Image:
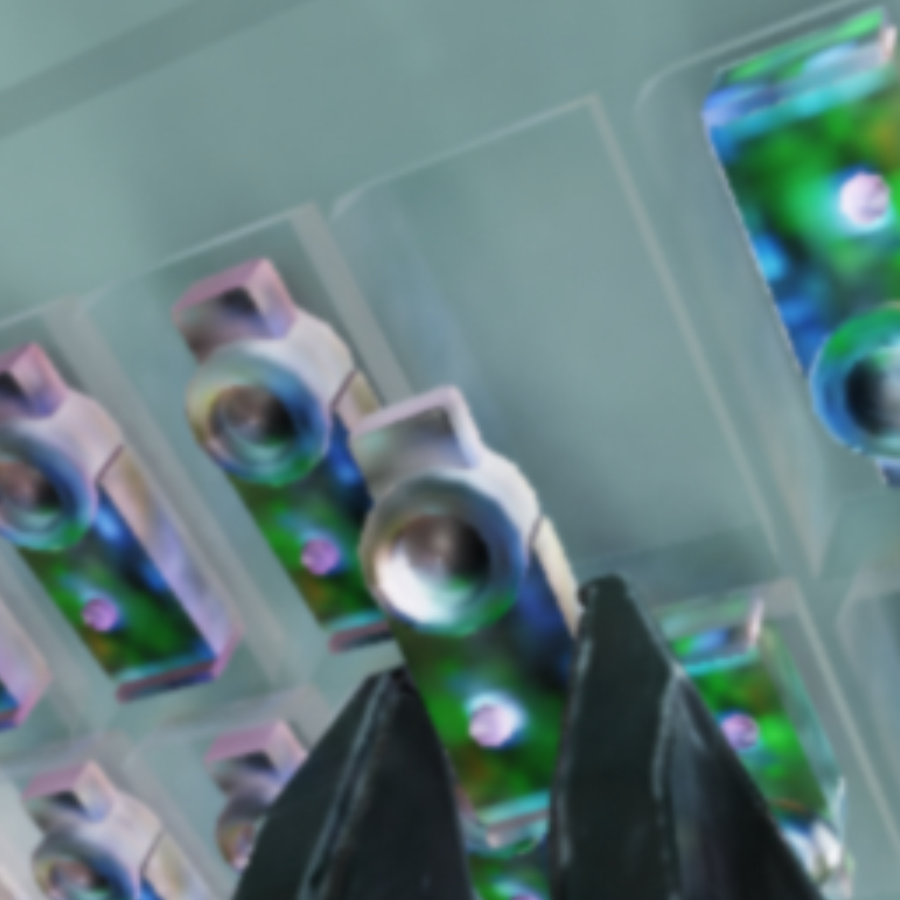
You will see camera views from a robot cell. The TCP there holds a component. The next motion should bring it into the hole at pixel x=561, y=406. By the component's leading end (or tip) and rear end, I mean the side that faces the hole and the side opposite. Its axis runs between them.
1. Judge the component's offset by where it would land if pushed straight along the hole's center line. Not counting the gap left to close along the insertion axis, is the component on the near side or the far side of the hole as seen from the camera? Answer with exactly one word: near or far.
far
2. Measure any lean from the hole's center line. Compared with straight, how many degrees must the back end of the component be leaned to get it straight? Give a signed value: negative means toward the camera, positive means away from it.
+15°
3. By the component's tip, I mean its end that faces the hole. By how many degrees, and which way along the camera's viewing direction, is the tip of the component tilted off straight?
15° away from the camera
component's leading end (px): (494,596)
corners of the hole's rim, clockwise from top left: (315,206), (588,102), (788,589), (540,644)
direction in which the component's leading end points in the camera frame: [0.17, -0.42, 0.89]
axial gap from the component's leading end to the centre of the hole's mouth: 0.0089 m
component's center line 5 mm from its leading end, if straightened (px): (478,636)
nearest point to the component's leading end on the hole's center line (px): (536,469)
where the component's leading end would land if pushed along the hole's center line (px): (519,531)
